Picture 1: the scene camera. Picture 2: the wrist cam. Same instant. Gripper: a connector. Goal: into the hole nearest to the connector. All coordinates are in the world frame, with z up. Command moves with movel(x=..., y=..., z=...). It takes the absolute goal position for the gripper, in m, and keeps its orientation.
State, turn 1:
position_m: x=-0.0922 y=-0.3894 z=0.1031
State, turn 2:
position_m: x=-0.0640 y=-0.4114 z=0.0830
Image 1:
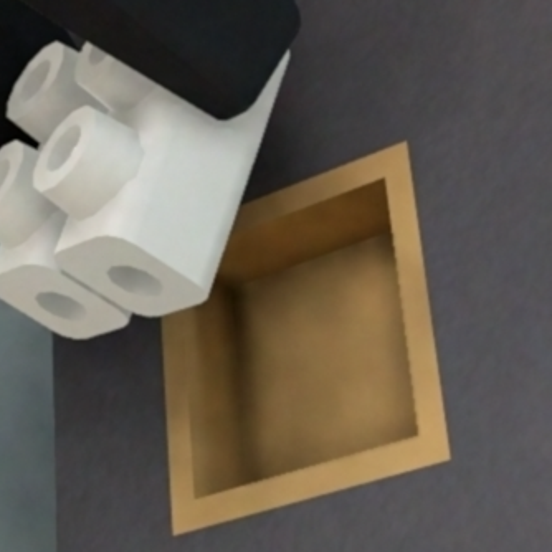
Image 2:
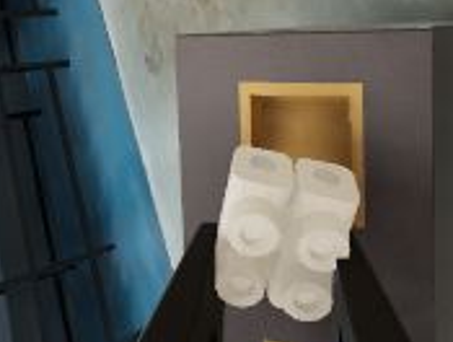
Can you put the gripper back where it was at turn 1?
movel(x=-0.0922, y=-0.3894, z=0.1031)
